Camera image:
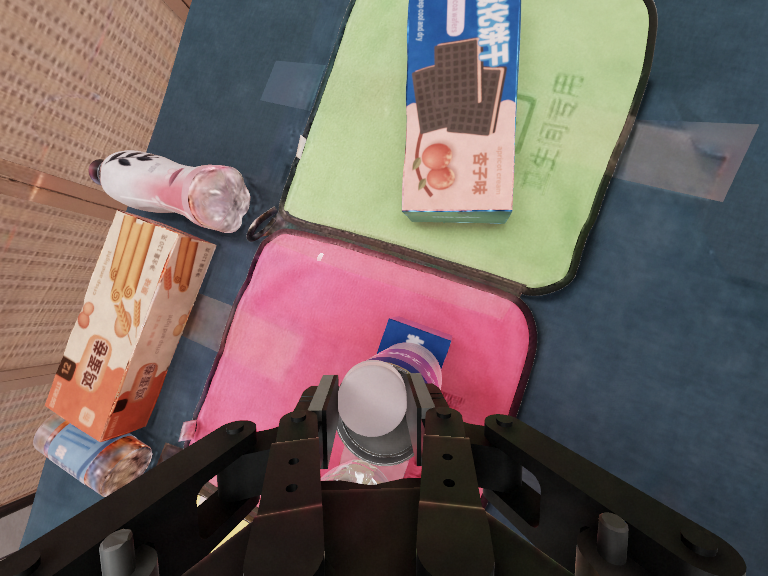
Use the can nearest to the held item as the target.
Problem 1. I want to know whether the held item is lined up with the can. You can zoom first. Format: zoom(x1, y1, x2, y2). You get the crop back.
zoom(270, 280, 520, 530)
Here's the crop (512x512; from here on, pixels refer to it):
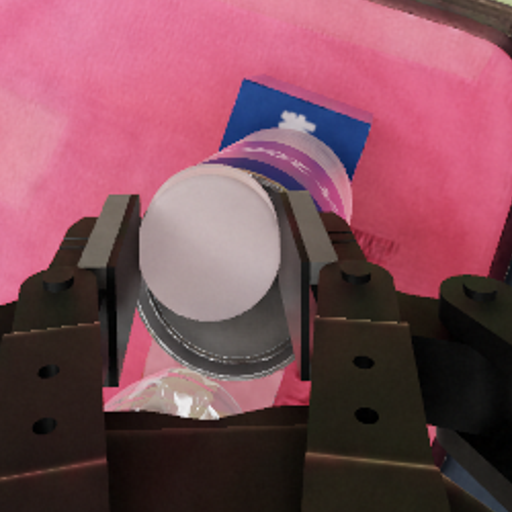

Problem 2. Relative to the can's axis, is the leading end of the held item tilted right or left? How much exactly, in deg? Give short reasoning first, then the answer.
Leading end at (211, 230)
10 mm back along its center line: (210, 242)
If it were straight, that would be at (200, 241)
The difference has a component of 9.5 px right
At about 4.24 px/mm, that's 9.5 / 4.24 = 2.2 mm
Its rear end leans asin(2.2 / 10) = 13° that way, so its leading end points left
Answer: left, 13°

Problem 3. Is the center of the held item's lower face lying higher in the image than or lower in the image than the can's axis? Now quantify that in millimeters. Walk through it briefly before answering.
Leading end at (211, 230), can at (228, 271)
Gap along the axis ≈ 6.7 mm
Pushed straight on, it lands at (217, 224)
Its miss has a component of 46.0 px toward the top of the picture
Scale that way ≈ 4.05 px/mm
Offset = 46.0 / 4.05 = 11.4 mm
Answer: higher, 11.4 mm

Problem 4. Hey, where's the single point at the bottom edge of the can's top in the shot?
(228, 360)

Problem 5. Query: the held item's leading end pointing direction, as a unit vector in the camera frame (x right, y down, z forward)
[-0.01, 0.05, 1.00]

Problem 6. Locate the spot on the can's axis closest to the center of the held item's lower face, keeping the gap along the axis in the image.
(221, 279)
